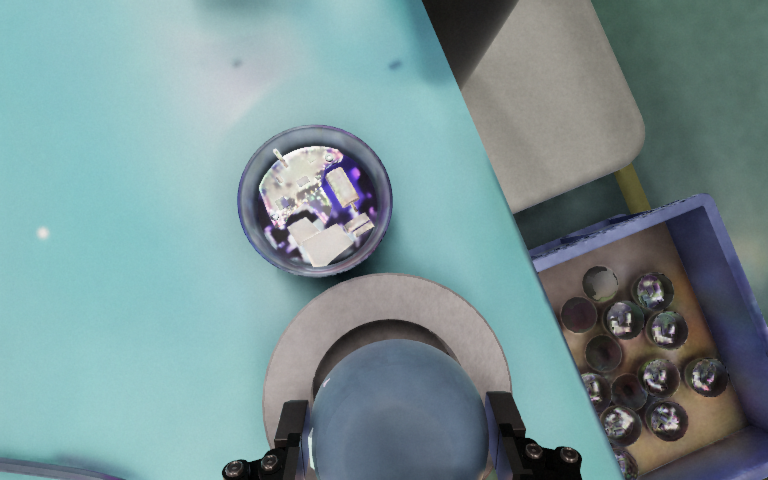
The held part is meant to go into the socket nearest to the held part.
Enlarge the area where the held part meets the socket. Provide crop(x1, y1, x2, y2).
crop(200, 180, 500, 480)
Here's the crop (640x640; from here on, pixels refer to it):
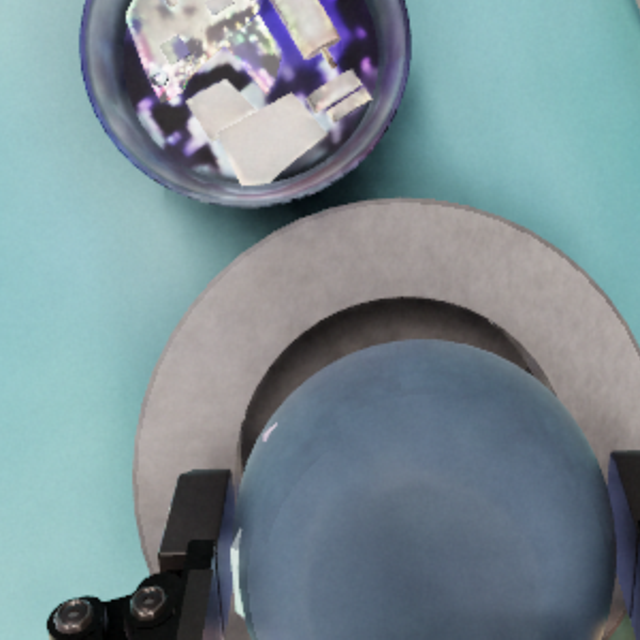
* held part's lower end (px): (422, 528)
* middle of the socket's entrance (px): (405, 467)
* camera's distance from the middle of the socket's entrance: 21.5 cm
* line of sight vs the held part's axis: 17 deg
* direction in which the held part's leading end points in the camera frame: [-0.01, 0.07, 1.00]
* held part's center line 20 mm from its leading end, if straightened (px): (437, 567)
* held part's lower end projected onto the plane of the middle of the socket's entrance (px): (407, 488)
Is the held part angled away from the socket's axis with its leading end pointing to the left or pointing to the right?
right
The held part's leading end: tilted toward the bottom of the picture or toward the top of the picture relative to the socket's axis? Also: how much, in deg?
1 deg up
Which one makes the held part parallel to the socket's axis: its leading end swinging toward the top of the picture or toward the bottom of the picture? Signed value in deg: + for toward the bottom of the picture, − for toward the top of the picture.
+1
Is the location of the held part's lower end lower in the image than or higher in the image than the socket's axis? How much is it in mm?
3.9 mm lower
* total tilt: 4 deg
